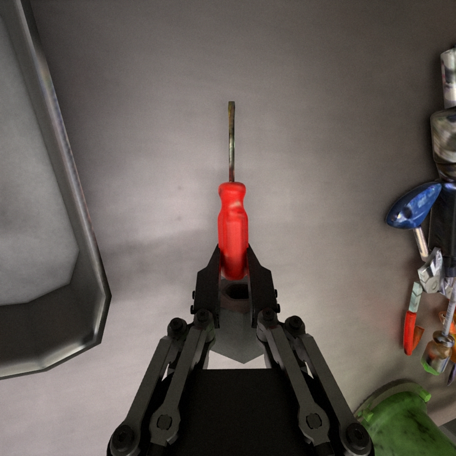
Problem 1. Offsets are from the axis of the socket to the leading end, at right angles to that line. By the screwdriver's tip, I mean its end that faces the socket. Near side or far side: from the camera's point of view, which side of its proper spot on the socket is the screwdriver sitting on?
Far side
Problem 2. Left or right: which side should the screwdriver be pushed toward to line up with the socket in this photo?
right
